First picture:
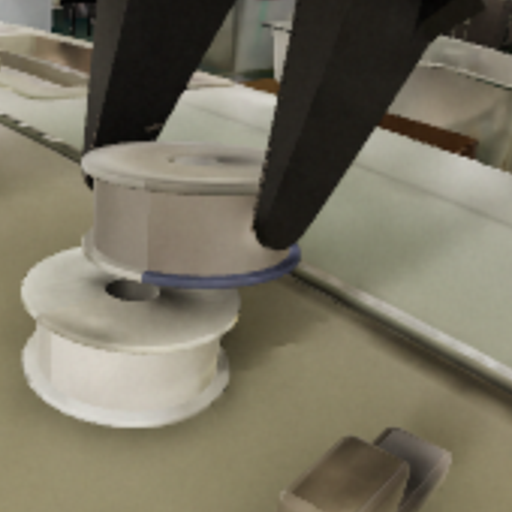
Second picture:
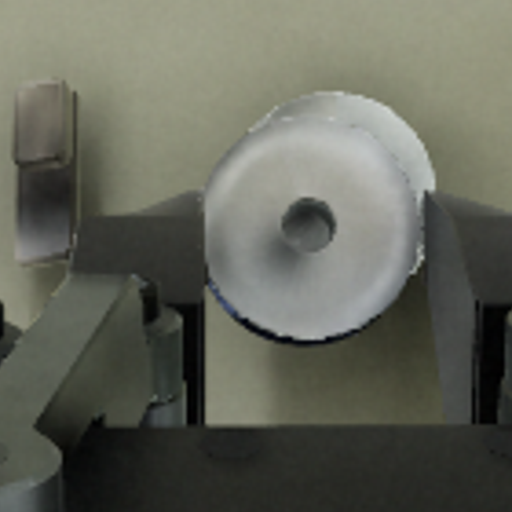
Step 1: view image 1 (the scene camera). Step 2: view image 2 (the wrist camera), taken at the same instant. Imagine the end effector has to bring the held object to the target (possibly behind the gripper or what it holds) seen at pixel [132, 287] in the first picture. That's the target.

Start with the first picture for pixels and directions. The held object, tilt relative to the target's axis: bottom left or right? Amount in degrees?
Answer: right, 3 degrees
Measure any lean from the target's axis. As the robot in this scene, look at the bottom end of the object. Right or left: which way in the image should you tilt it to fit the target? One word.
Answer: left
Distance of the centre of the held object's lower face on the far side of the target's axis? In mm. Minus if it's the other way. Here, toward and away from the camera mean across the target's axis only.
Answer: 3
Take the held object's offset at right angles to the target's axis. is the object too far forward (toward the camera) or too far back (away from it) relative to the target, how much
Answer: too far back, 3 mm
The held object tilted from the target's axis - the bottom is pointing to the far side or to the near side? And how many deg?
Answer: near side, 6 degrees
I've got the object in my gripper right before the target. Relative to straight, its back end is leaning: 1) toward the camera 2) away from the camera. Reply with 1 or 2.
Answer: 2
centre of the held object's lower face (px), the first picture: (191, 250)
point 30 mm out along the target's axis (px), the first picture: (153, 26)
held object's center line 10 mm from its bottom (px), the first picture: (195, 166)
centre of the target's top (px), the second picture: (330, 193)
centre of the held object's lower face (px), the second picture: (304, 238)
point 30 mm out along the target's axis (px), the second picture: (316, 139)
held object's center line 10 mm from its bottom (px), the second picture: (308, 226)
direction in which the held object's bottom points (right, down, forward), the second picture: [-0.02, 0.22, 0.98]
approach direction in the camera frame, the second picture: [0.08, 0.25, 0.96]
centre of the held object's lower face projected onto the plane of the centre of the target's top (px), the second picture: (306, 245)
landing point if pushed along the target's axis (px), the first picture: (187, 282)
